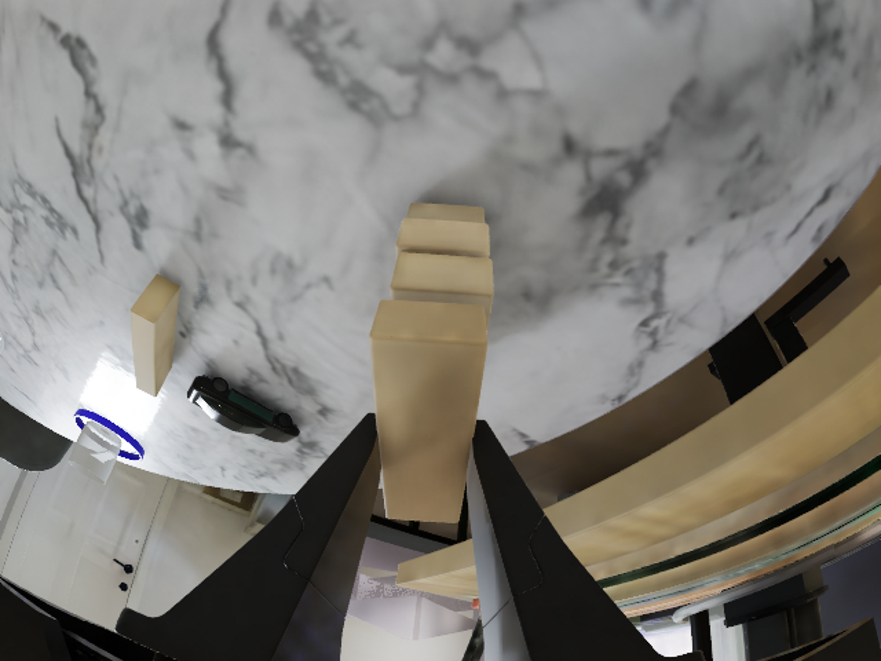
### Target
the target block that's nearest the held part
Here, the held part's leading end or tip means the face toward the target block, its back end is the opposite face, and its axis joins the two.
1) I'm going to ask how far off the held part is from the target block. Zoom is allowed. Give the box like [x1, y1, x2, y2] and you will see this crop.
[270, 190, 610, 530]
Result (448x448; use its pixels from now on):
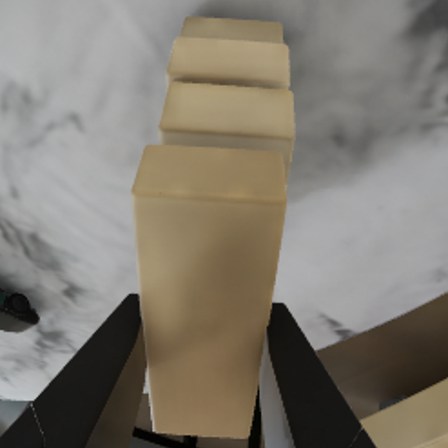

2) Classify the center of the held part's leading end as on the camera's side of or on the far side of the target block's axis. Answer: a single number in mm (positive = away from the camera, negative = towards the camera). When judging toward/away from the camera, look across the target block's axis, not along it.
-3

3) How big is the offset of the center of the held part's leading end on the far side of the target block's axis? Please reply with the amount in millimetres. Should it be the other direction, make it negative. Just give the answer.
-3

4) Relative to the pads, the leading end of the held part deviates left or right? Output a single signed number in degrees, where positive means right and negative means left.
-0.1

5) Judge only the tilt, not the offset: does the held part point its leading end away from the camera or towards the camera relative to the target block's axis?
away

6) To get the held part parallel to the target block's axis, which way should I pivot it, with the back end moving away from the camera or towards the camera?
away
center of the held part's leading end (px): [207, 295]
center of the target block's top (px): [220, 255]
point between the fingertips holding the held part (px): [210, 307]
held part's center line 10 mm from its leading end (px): [204, 332]
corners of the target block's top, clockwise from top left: [155, 127], [297, 137], [261, 334], [171, 327]
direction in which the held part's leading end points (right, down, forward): [0.03, -0.58, 0.82]
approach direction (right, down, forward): [0.07, -0.72, 0.69]

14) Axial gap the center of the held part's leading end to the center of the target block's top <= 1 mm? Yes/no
no
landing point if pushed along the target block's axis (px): [212, 246]
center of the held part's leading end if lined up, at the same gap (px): [215, 303]
